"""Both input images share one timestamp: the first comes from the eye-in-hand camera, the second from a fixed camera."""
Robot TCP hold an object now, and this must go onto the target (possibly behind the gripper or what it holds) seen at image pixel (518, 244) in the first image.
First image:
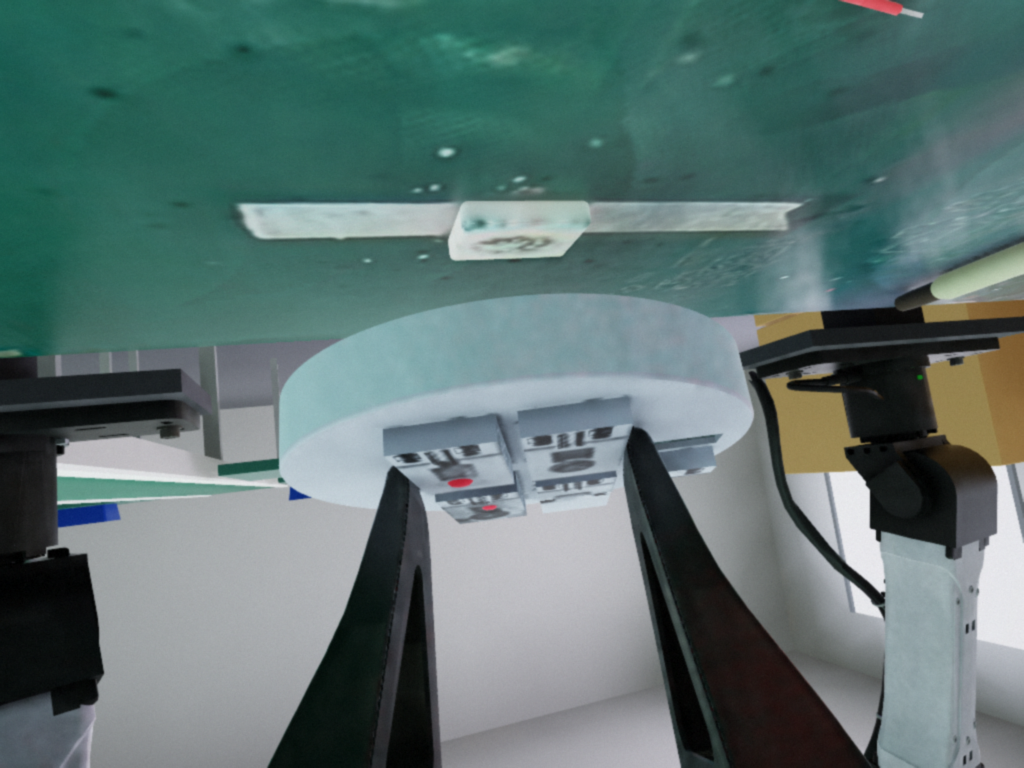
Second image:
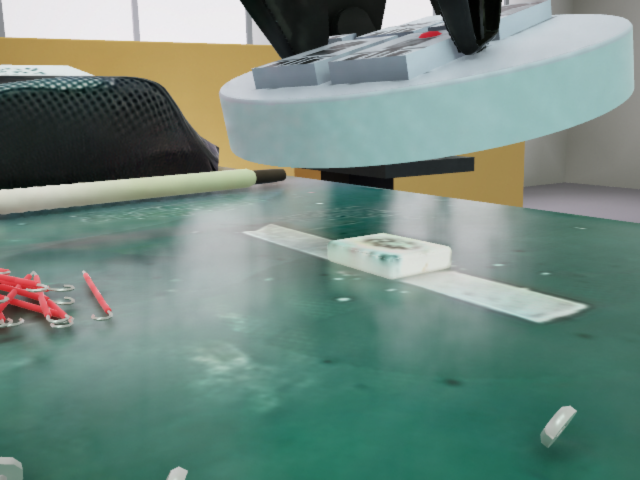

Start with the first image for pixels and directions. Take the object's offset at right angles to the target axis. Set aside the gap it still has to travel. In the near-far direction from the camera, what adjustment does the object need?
Move it nearer the camera.
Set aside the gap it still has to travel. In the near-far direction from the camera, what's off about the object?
It's too far from the camera.
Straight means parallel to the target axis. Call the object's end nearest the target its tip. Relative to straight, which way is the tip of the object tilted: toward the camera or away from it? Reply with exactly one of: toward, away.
away
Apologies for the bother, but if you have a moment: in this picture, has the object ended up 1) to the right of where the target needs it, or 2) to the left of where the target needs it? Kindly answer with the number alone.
2
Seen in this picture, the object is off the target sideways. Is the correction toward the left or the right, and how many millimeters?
Toward the right, 5.3 mm
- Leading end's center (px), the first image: (516, 404)
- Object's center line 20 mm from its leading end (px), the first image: (526, 485)
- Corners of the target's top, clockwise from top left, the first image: (463, 226), (595, 224), (562, 258), (447, 262)
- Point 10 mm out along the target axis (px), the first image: (523, 284)
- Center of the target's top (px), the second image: (387, 243)
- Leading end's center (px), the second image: (418, 106)
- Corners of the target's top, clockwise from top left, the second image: (323, 240), (384, 231), (455, 246), (390, 257)
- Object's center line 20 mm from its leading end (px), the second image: (409, 32)
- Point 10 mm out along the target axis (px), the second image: (387, 207)
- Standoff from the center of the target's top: 37.5 mm
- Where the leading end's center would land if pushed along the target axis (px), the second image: (418, 240)
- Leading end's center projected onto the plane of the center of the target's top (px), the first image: (498, 257)
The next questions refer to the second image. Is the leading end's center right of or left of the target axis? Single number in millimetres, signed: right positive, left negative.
+8.6
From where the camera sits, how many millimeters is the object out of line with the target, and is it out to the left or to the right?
8.6 mm, to the right
